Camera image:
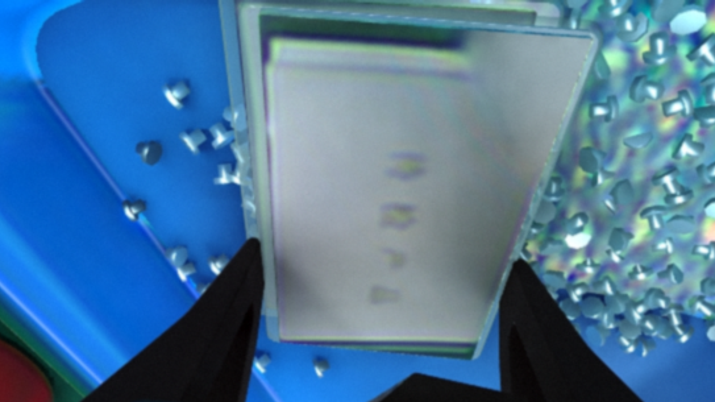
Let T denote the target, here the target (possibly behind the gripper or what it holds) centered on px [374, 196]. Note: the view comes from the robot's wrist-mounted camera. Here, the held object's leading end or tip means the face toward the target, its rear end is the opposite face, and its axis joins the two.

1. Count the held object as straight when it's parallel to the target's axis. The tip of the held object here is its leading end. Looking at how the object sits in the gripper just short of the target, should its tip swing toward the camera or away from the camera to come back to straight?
Its tip should swing 6° away from the camera.
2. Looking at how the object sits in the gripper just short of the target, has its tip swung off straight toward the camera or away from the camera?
Its tip has swung 6° toward the camera.
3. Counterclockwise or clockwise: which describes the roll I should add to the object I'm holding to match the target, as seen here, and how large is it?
Counterclockwise, 2°.
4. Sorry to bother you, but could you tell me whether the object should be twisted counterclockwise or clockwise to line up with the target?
Counterclockwise
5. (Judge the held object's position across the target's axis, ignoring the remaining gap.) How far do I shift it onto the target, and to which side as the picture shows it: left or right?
3.9 mm to the left
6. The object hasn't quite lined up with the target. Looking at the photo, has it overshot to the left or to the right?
It has overshot to the right.
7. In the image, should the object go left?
Yes
